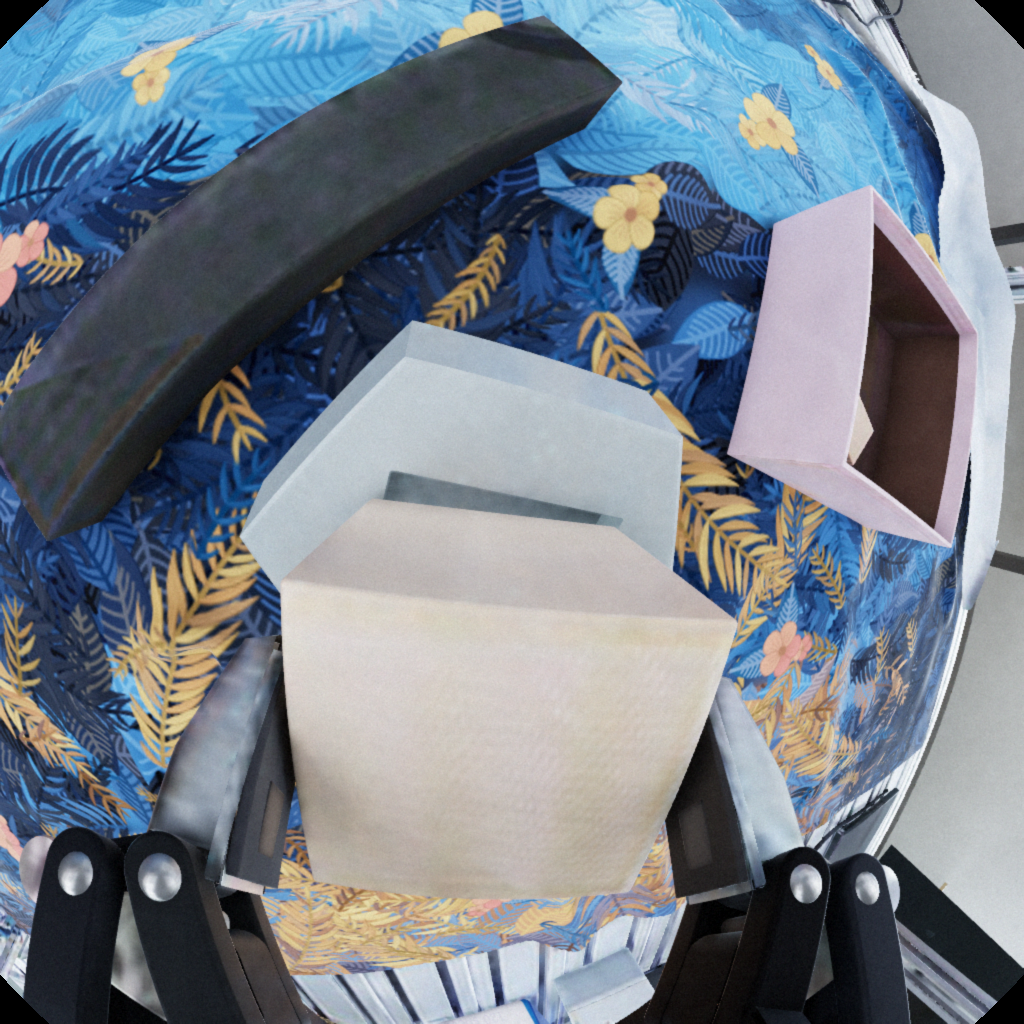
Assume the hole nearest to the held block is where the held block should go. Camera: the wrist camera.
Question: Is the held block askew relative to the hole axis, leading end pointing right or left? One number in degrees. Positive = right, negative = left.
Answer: 0

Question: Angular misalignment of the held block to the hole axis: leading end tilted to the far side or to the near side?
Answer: Far side

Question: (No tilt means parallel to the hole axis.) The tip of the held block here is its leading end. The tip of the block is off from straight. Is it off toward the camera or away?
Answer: away

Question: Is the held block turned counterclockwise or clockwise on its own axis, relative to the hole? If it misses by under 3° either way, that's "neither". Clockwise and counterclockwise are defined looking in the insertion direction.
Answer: Counterclockwise

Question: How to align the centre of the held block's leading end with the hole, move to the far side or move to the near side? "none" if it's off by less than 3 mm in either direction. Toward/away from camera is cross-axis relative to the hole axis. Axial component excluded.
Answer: none
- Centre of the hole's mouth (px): (478, 580)
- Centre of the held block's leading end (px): (480, 628)
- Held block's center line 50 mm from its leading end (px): (491, 759)
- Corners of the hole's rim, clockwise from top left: (390, 469), (624, 518), (537, 651), (356, 629)
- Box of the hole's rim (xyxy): [356, 469, 624, 651]
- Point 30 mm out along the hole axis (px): (488, 674)
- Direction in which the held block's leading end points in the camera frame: [-0.10, -0.19, 0.98]
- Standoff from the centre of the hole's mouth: 1.7 cm
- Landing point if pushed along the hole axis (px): (475, 578)
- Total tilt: 29°
